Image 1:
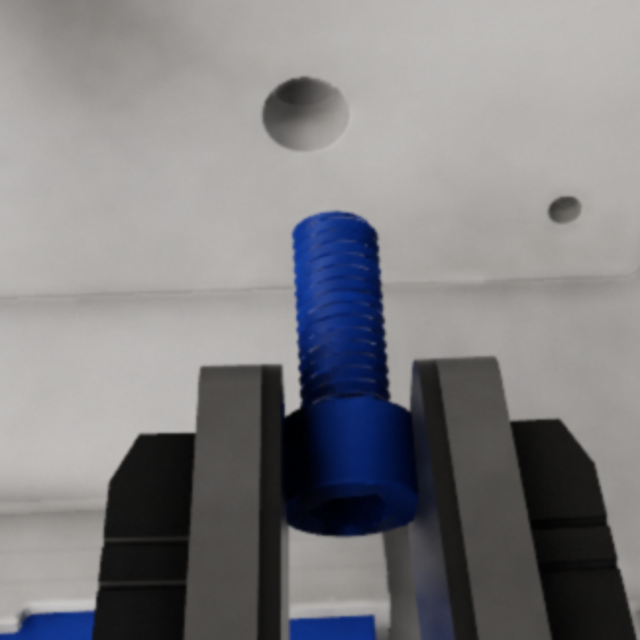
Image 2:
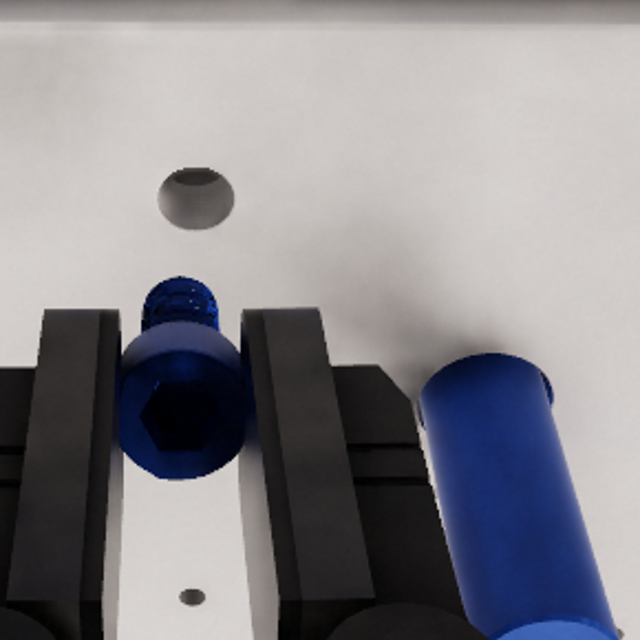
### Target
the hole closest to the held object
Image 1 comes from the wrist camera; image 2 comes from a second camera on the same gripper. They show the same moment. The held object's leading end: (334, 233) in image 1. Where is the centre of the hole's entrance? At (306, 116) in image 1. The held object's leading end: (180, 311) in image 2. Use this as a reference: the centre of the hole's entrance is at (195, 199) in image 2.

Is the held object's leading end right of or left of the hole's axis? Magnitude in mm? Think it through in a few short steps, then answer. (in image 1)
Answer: Leading end at (334, 233), hole at (306, 116)
Gap along the axis ≈ 20.7 mm
Pushed straight in, it lands at (324, 115)
Its miss has a component of 17.8 px right
Scale that way ≈ 9.53 px/mm
Offset = 17.8 / 9.53 = 1.9 mm
=> Right, 1.9 mm
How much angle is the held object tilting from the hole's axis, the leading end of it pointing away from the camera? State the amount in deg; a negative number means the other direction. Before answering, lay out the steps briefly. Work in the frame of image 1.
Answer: If it were straight, the held object would be seen about 37° from end-on
It's seen about 57° from end-on
Its back end leans 57 - 37 = 20° farther from the camera, so its leading end points closer to the camera
=> -20
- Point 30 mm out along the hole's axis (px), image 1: (320, 297)
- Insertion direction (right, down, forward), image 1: [-0.08, -0.69, 0.72]
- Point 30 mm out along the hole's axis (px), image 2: (198, 370)
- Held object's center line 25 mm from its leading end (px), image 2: (181, 402)
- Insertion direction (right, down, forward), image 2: [0.01, -0.56, 0.83]
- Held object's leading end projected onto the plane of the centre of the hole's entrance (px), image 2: (179, 200)
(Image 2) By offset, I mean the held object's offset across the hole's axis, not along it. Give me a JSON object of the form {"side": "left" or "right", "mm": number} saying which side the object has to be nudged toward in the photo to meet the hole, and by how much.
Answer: {"side": "right", "mm": 1.9}
